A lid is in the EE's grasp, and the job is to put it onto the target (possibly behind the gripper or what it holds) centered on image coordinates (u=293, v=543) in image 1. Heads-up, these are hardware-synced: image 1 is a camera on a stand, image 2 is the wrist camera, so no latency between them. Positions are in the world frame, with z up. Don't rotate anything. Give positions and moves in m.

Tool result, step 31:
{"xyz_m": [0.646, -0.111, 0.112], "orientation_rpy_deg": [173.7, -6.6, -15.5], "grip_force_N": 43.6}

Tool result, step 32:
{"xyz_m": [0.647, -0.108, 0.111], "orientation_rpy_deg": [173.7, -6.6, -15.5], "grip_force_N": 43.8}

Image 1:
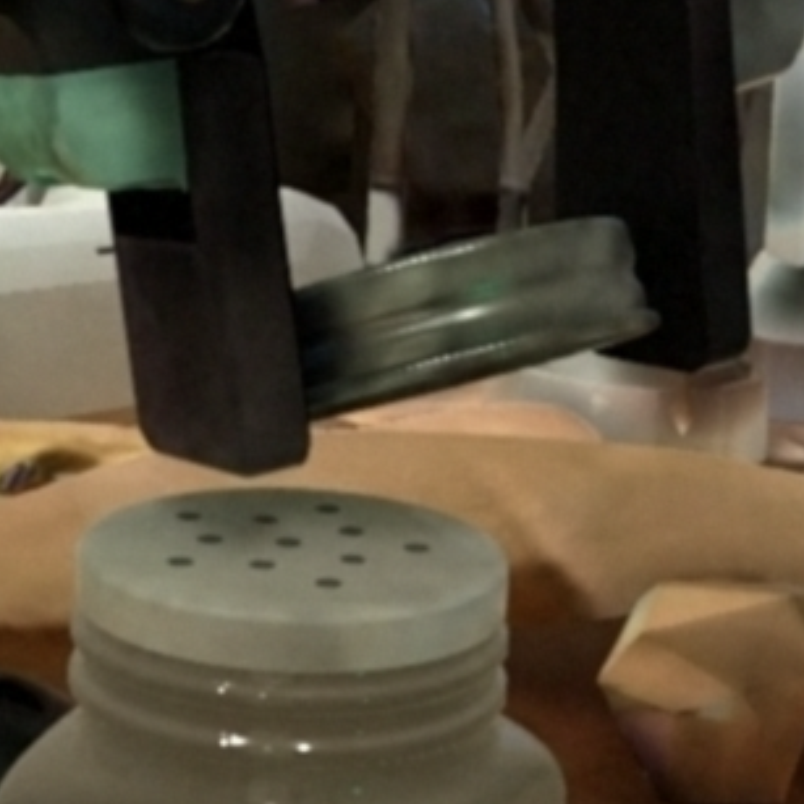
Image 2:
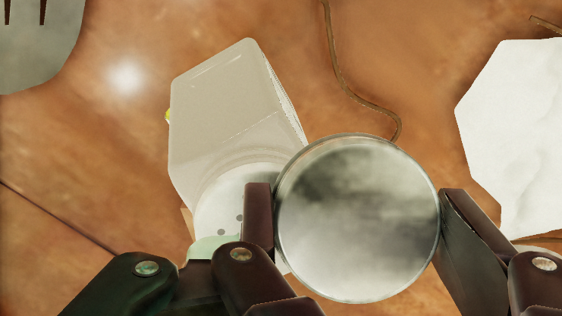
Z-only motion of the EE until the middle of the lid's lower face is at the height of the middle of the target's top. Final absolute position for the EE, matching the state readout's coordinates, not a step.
[0.647, -0.108, 0.101]
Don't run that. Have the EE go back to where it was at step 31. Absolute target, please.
[0.646, -0.111, 0.112]
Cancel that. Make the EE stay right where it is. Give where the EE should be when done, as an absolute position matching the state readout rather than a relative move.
[0.647, -0.108, 0.111]
